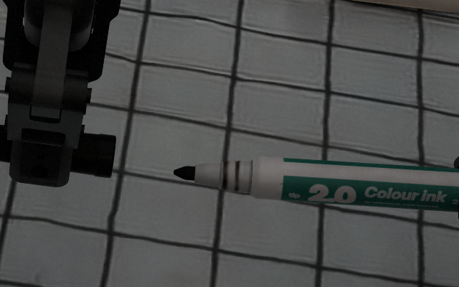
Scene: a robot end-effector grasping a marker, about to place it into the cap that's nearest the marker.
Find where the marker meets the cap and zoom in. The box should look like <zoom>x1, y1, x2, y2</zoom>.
<zoom>80, 87, 280, 287</zoom>
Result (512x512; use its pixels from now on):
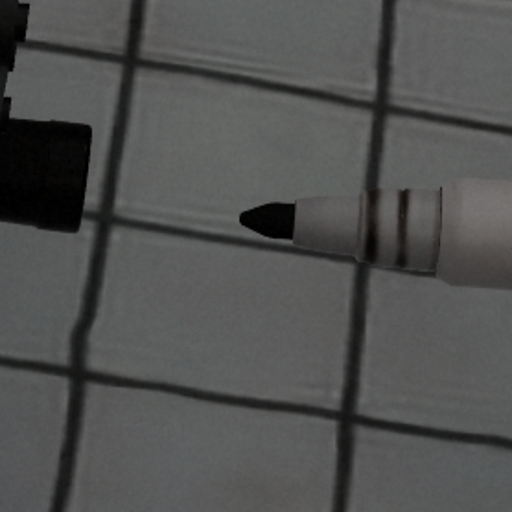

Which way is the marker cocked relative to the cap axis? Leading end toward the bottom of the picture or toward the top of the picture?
Down

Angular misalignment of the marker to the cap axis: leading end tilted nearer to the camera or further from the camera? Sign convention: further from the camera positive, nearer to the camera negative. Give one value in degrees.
3
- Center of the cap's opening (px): [85, 179]
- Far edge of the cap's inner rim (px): [84, 179]
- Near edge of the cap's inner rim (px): [87, 179]
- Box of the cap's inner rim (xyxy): [80, 136, 91, 223]
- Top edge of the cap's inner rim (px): [91, 136]
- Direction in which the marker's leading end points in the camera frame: [-1.00, -0.07, -0.05]
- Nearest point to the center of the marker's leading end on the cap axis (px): [243, 199]
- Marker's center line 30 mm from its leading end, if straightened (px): [441, 243]
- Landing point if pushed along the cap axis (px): [82, 198]
